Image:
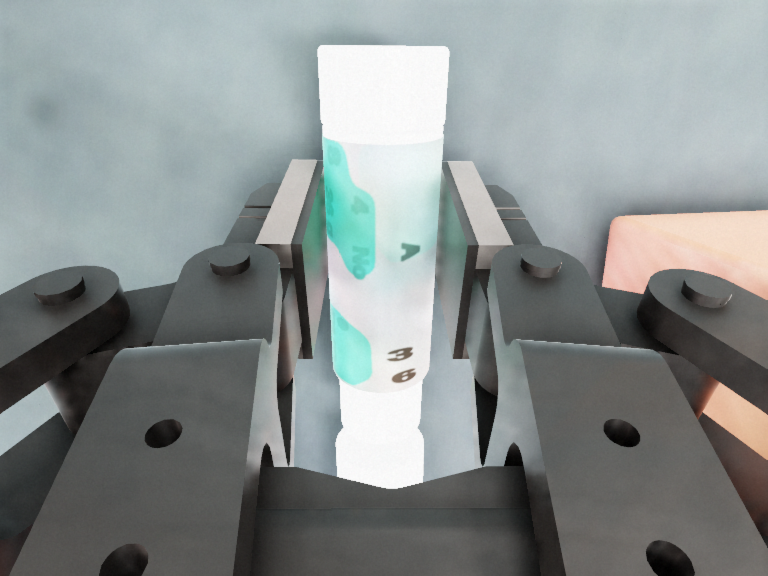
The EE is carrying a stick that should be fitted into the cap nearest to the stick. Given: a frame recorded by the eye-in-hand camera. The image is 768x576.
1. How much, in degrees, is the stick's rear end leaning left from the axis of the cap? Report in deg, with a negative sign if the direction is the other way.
-1.0
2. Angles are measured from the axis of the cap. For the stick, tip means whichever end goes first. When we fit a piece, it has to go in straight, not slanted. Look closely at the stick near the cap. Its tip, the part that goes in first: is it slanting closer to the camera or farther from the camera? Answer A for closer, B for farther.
B
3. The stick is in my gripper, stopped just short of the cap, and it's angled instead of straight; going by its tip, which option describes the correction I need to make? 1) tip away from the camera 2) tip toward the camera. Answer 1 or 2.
2
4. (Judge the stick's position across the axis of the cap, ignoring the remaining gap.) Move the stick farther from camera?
Yes
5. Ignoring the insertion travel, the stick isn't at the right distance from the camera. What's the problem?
It's too close to the camera.
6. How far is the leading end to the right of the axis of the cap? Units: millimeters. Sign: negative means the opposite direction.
0
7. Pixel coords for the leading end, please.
x=380, y=415
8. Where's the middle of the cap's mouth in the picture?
x=379, y=440
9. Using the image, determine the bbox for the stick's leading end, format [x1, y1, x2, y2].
[341, 390, 419, 445]
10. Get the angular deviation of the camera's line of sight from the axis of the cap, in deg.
52.6
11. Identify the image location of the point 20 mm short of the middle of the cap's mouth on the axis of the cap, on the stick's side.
x=378, y=374
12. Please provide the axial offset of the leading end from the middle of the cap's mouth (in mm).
9
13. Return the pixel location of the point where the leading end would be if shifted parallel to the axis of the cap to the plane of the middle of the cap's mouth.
x=381, y=445
